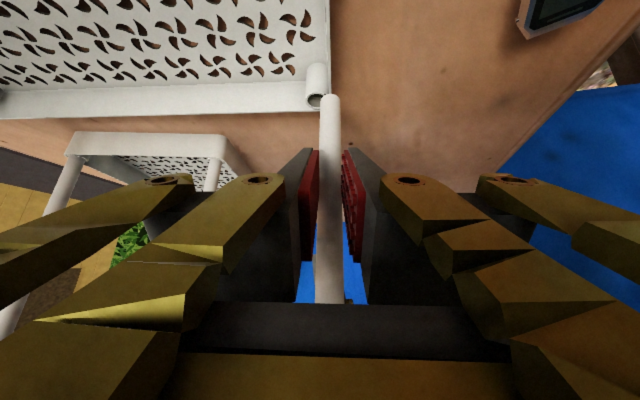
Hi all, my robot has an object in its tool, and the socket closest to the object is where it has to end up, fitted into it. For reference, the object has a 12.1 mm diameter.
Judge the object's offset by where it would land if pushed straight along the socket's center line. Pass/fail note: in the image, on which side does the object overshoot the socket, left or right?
Right
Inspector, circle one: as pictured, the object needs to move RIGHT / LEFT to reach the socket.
Left
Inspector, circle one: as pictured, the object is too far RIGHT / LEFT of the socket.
Right
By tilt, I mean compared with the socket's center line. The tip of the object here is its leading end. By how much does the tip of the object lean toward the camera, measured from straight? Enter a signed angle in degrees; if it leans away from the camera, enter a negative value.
-5°
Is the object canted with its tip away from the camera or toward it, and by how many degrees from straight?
Tip away from the camera, 5°
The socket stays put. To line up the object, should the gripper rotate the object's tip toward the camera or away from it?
Rotate the tip 5° toward the camera.
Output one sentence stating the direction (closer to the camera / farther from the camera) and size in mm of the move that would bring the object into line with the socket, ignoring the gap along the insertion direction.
Move it 9 mm farther from the camera.
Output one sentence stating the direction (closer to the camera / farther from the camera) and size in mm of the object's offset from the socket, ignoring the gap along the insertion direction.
The object is 9 mm closer to the camera.
